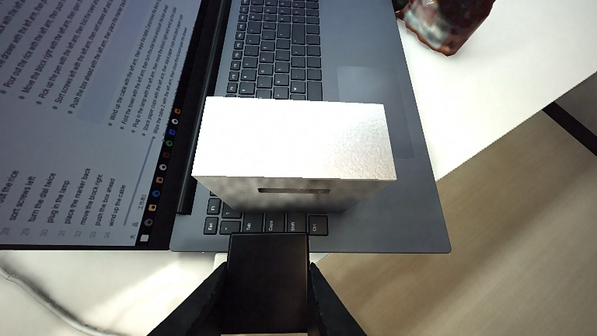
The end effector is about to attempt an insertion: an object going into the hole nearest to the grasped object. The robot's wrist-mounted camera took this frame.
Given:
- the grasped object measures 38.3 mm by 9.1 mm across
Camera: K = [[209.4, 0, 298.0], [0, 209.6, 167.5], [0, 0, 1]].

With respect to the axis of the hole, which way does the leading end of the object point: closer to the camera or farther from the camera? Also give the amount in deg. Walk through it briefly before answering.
Leading end at (270, 232)
30 mm back along its center line: (267, 303)
If it were straight, that would be at (267, 302)
The difference has a component of 0.9 px closer to the camera
At about 0.56 px/mm, that's 0.9 / 0.56 = 1.6 mm
Its back end leans asin(1.6 / 30) = 3° that way, so its leading end points farther from the camera
=> farther, 3°
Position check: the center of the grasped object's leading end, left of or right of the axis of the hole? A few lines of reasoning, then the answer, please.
Leading end at (270, 232), hole at (294, 191)
Gap along the axis ≈ 21.6 mm
Pushed straight in, it lands at (272, 190)
Its miss has a component of 22.1 px left
Scale that way ≈ 1.86 px/mm
Offset = 22.1 / 1.86 = 11.9 mm
=> left
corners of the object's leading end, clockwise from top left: (229, 231), (309, 231), (307, 233), (234, 233)
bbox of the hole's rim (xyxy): [257, 187, 331, 193]
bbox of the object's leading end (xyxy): [229, 231, 309, 233]
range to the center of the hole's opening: 11.4 cm
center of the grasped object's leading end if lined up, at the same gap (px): (294, 232)
